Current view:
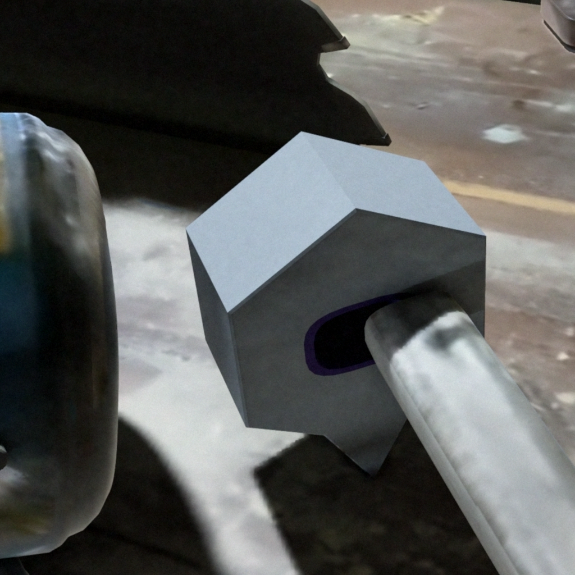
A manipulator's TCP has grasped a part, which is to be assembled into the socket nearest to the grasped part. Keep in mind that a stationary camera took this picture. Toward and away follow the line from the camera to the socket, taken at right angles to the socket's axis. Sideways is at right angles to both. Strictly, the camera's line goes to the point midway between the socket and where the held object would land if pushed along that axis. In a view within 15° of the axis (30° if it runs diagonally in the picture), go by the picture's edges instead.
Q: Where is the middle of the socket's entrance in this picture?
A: (364, 334)
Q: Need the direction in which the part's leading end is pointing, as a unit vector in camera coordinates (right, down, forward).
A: [-0.35, -0.62, 0.70]
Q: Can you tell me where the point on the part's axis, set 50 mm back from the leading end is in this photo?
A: (498, 455)
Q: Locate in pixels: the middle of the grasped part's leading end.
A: (407, 318)
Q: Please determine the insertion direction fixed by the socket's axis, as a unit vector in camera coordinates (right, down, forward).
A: [-0.33, -0.58, 0.75]
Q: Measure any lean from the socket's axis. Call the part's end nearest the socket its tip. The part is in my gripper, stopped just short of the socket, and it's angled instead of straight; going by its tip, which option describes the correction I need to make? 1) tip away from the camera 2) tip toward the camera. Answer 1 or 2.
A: 1
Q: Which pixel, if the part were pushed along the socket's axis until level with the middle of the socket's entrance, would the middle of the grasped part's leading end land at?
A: (404, 313)
